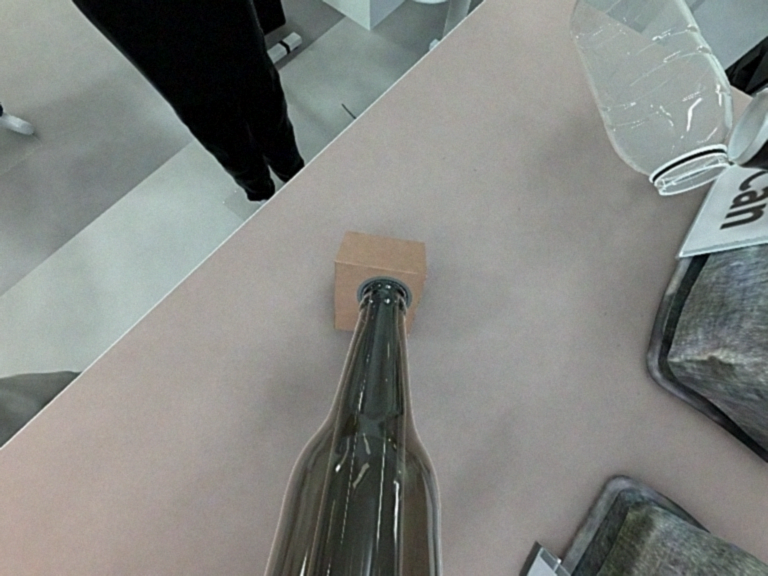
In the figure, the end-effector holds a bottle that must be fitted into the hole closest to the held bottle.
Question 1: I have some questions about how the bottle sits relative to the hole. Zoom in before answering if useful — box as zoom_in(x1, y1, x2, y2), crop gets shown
zoom_in(250, 200, 500, 450)
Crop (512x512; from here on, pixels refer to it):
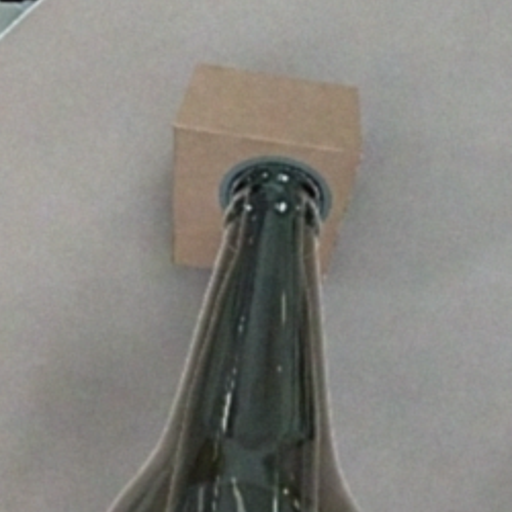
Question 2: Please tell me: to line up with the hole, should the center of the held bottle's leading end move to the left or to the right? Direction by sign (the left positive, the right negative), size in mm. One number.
0.1
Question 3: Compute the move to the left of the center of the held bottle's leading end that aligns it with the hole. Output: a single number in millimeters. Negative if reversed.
0.1
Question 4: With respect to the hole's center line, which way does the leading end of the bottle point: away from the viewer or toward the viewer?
Toward
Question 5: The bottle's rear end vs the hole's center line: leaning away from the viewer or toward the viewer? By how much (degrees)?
5 degrees away
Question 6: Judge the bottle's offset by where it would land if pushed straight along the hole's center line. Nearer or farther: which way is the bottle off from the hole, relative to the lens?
Nearer
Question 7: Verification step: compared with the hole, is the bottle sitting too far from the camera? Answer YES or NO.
NO
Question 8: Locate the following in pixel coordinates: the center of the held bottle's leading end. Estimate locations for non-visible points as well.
(275, 194)
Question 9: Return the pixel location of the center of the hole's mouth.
(274, 200)
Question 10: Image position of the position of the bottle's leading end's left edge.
(231, 189)
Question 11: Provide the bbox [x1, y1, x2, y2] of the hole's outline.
[226, 162, 324, 234]
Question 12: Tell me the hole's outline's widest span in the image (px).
98
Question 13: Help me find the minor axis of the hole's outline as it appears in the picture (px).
71
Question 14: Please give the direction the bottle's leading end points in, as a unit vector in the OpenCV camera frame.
[0.08, -0.72, 0.69]
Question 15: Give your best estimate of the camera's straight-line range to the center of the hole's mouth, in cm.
16.5 cm
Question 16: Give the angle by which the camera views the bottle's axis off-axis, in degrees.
48
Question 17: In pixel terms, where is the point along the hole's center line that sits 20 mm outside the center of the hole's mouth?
(269, 249)
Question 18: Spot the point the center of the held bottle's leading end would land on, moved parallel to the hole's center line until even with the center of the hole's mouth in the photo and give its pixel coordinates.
(276, 184)
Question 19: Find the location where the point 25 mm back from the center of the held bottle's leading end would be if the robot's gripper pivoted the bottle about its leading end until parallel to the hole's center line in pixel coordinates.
(268, 260)
